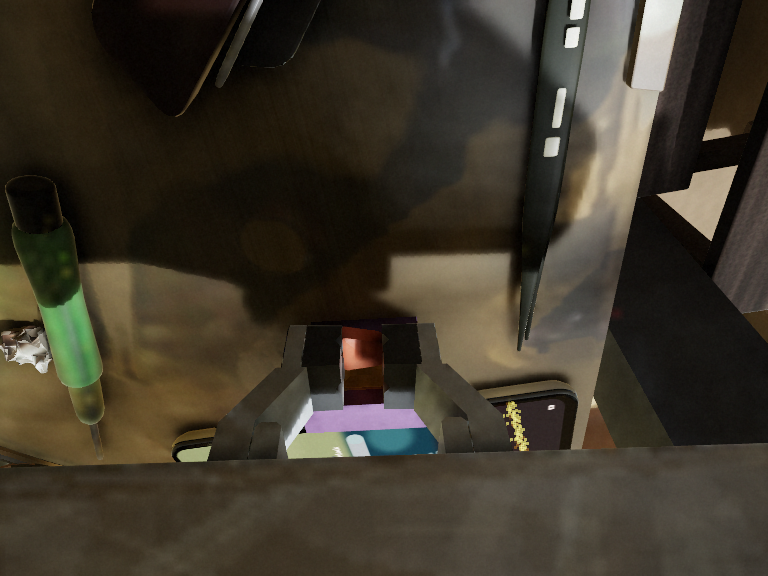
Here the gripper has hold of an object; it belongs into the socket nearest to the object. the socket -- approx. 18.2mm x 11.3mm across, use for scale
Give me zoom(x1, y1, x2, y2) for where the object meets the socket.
zoom(310, 300, 450, 440)
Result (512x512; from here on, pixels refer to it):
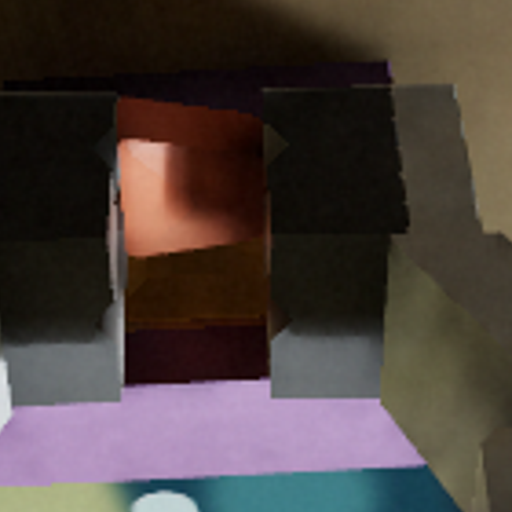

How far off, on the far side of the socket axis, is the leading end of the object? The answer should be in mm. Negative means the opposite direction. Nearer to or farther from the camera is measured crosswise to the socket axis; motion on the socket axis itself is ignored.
1.9

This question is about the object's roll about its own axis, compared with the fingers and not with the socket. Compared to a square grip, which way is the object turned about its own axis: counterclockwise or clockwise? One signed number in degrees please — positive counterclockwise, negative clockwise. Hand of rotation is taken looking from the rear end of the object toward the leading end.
6

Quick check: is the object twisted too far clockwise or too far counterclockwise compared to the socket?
counterclockwise

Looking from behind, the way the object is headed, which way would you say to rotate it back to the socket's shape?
Clockwise.

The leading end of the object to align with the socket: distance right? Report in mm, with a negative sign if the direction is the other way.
1.8

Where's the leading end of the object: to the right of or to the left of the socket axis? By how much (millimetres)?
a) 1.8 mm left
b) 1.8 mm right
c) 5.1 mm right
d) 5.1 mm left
a

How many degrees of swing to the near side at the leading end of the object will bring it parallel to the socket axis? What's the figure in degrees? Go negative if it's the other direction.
-1

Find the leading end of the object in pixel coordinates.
[195, 227]

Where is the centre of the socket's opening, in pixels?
[220, 261]

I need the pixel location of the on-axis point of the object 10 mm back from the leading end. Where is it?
[184, 143]

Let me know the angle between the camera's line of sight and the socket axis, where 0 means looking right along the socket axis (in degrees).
39

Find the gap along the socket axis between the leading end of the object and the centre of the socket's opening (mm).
2.3
